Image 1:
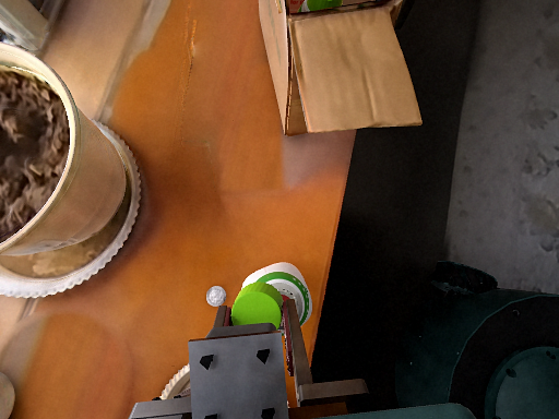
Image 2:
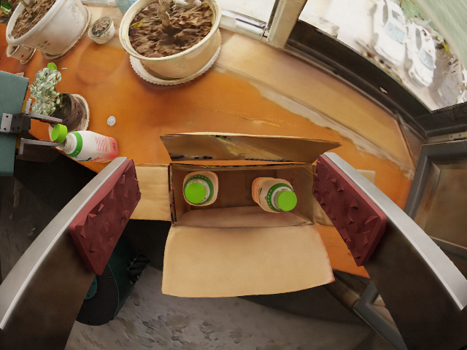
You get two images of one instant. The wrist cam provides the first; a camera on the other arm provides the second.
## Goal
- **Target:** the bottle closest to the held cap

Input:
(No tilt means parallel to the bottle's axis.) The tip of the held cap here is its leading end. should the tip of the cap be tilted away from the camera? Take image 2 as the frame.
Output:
yes
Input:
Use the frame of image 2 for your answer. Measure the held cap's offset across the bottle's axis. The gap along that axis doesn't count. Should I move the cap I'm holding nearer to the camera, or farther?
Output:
I should move it farther.
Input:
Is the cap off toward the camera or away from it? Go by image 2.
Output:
toward
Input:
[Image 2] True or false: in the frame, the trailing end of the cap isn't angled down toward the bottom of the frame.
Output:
True
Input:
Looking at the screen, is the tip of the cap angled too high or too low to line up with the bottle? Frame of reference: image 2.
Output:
Too low
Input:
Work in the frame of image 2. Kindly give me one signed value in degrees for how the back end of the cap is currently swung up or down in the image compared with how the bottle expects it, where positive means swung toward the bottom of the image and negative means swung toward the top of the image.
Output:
-6°
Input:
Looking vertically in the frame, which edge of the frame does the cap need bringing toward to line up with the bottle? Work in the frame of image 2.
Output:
The bottom edge
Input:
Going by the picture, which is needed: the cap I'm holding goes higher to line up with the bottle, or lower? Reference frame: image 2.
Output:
lower
